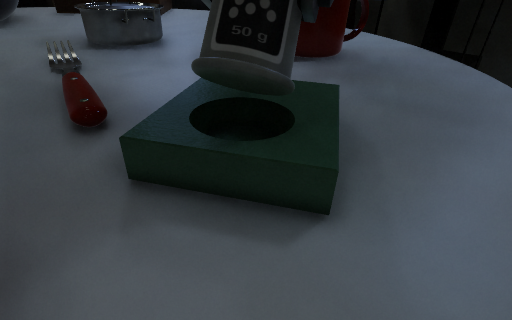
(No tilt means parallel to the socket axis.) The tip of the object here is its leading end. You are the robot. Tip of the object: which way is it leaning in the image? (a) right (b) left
b

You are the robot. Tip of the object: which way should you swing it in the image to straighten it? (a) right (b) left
a

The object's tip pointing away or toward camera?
toward
